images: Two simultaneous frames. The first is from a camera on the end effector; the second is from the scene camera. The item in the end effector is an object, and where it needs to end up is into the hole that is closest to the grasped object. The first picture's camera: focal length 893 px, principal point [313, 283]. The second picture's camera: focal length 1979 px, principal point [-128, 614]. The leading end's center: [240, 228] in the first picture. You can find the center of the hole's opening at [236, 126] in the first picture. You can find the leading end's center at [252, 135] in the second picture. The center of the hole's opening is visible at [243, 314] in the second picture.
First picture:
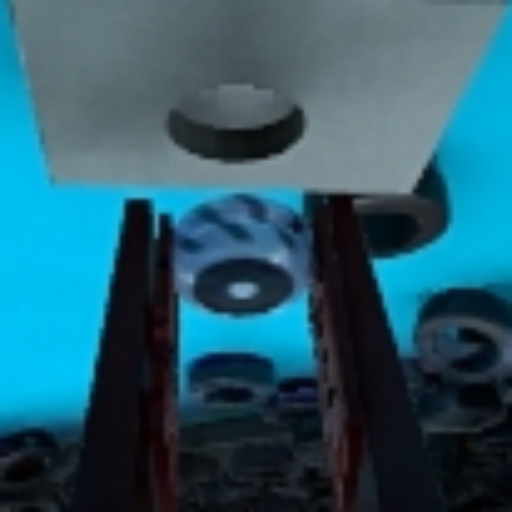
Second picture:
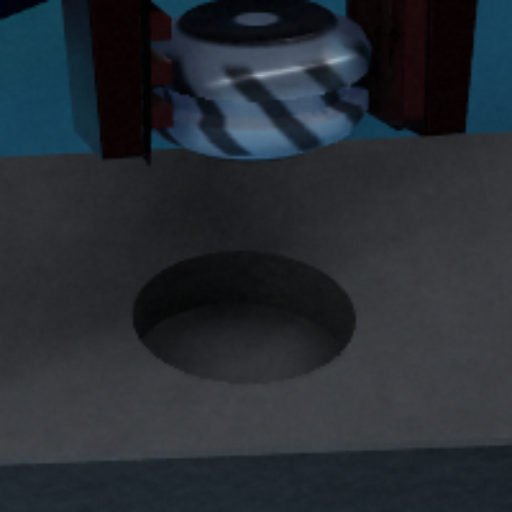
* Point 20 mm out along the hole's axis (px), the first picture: [239, 231]
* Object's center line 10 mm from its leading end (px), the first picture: [242, 279]
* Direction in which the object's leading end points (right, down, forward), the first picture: [-0.08, -0.82, 0.56]
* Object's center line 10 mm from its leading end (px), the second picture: [255, 38]
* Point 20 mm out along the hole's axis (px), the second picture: [255, 154]
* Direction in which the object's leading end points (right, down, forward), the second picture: [0.07, 0.84, 0.54]
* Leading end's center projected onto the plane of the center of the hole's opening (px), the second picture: [239, 301]
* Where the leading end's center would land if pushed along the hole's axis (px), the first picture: [237, 118]
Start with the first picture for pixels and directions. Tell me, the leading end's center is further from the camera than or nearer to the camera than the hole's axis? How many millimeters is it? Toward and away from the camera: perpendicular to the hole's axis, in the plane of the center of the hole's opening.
Nearer, 2.5 mm
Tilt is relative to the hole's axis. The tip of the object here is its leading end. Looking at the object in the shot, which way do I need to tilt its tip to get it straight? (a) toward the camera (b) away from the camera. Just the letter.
a
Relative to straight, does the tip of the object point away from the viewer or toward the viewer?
away
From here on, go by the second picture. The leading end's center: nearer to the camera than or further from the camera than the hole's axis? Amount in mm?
Further, 2.5 mm
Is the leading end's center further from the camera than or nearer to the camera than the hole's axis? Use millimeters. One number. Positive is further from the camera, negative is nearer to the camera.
+2.5
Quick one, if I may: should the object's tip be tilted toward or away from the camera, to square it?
Away
